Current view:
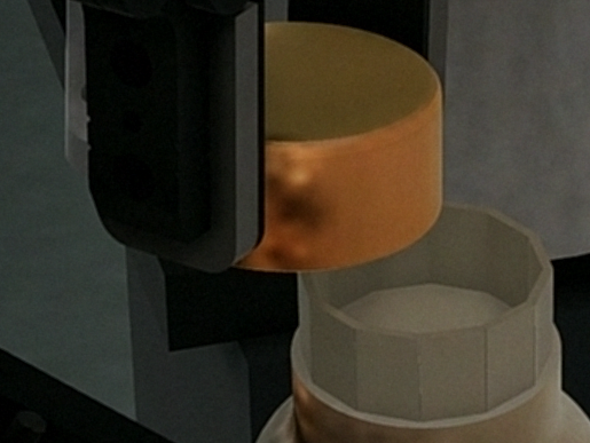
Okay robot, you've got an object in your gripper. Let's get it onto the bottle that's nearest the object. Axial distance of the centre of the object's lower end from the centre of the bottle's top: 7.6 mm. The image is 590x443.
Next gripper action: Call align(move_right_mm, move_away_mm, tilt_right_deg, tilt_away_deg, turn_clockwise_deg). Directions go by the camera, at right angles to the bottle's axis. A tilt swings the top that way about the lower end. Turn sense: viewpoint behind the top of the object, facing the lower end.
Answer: align(17.8, -4.9, -1, -5, 0)
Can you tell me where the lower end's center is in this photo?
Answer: (292, 202)
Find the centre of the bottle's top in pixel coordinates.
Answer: (424, 266)
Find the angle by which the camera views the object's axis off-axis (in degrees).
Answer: 63°
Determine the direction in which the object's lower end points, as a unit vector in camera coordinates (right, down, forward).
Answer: [-0.03, 0.88, 0.47]
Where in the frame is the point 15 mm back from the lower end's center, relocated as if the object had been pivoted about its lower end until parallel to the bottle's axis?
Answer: (289, 108)
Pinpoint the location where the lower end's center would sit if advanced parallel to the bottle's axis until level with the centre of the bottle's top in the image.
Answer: (294, 249)
